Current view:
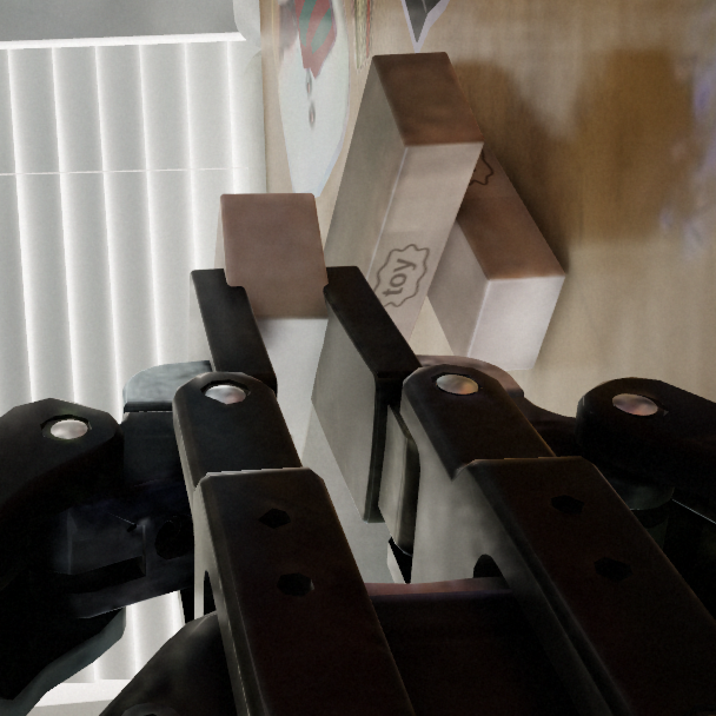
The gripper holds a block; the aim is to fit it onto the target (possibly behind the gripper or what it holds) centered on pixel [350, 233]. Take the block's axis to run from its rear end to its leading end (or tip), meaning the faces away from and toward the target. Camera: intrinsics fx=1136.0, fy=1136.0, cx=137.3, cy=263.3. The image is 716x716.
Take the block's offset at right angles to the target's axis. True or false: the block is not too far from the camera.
True
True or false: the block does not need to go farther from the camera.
False
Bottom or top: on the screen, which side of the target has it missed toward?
bottom
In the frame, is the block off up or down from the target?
down
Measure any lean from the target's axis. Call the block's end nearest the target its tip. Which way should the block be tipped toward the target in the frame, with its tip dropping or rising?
rising
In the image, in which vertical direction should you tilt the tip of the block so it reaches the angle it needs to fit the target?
Up
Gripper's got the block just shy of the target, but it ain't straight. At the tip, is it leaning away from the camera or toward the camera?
Toward
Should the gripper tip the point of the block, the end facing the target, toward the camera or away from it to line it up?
Away from it
